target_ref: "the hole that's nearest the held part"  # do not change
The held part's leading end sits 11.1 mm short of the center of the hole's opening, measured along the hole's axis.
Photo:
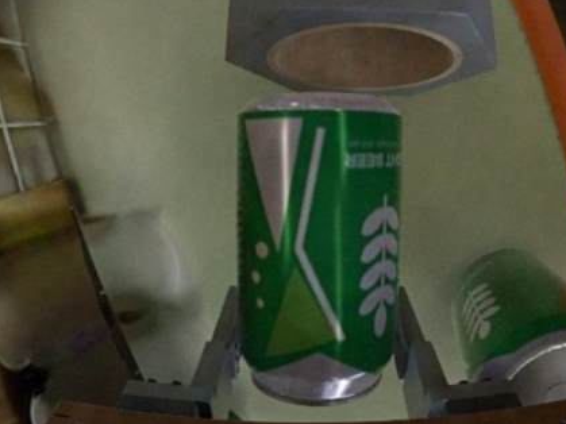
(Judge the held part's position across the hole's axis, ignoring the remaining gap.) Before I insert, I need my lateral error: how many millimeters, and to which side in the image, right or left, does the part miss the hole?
17 mm, left

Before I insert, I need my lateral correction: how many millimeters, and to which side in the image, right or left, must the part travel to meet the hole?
17 mm, right

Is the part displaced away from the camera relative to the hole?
Yes

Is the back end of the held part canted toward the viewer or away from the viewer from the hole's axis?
Away

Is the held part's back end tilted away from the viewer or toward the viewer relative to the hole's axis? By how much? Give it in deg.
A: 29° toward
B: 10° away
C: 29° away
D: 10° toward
B
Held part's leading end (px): (319, 98)
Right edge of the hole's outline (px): (452, 65)
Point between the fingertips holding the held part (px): (316, 303)
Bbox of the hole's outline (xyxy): [274, 27, 453, 88]
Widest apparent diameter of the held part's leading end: 138 px
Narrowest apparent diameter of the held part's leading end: 13 px
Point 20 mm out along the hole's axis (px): (365, 116)
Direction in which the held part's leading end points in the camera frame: [0.01, -1.00, -0.05]
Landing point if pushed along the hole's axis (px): (319, 71)
